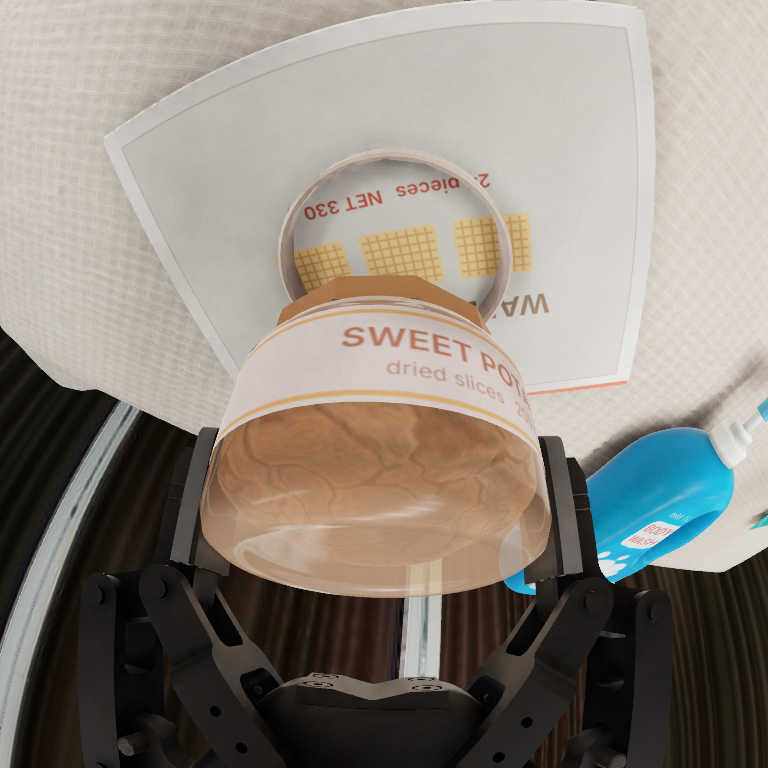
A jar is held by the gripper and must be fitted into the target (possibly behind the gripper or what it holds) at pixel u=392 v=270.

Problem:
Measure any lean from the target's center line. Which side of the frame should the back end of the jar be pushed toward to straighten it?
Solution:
Left
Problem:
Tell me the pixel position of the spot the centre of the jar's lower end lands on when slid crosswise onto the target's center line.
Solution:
x=385, y=313
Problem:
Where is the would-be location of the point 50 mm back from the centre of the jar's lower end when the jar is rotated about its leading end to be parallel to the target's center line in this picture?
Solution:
x=361, y=513
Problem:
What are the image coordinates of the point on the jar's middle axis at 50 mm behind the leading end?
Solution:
x=375, y=522
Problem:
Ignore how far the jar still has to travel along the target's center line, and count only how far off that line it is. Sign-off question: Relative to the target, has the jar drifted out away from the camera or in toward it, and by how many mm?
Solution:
Out away from the camera, 23 mm
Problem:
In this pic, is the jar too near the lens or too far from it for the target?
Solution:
Too far
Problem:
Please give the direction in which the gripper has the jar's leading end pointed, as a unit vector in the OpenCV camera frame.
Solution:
[0.03, -0.75, 0.66]
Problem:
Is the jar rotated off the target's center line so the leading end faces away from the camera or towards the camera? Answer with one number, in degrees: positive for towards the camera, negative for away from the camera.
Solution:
+5
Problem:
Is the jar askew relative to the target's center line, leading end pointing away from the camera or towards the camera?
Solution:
Towards
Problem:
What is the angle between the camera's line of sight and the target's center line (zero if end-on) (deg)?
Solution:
26°
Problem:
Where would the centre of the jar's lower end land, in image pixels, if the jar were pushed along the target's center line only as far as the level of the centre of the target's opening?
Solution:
x=388, y=324
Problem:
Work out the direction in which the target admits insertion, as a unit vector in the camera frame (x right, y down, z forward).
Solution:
[0.09, -0.68, 0.73]
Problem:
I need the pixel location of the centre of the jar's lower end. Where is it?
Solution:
x=381, y=373
